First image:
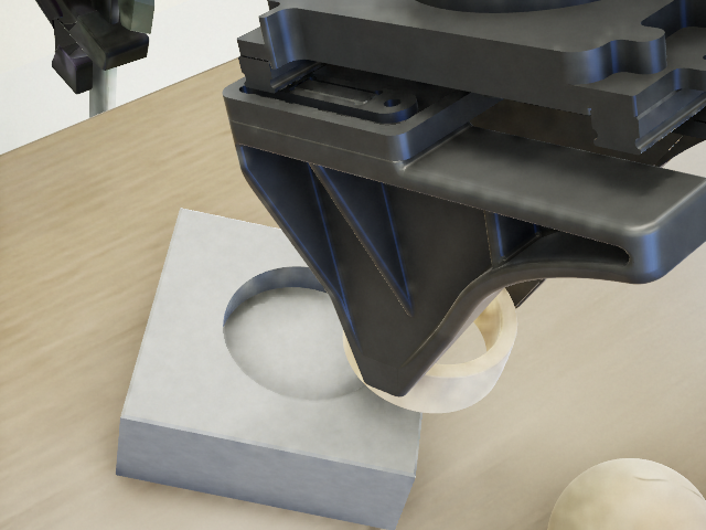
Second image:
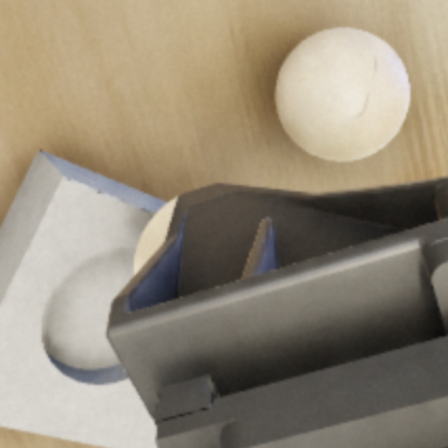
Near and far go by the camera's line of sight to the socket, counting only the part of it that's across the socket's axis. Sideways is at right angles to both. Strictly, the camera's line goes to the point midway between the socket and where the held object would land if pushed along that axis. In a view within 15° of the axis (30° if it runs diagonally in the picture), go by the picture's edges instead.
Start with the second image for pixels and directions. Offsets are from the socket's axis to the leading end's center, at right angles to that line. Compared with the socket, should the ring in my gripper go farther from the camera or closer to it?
It should go farther from the camera.
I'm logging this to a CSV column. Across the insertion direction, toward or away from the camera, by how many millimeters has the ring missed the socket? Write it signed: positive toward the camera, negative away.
4
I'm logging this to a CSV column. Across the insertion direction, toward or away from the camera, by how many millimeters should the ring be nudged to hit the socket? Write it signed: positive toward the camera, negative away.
-4
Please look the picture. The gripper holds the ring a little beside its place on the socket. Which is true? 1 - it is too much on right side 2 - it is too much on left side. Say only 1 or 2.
1
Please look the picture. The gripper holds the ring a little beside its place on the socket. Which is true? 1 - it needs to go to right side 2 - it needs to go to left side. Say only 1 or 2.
2
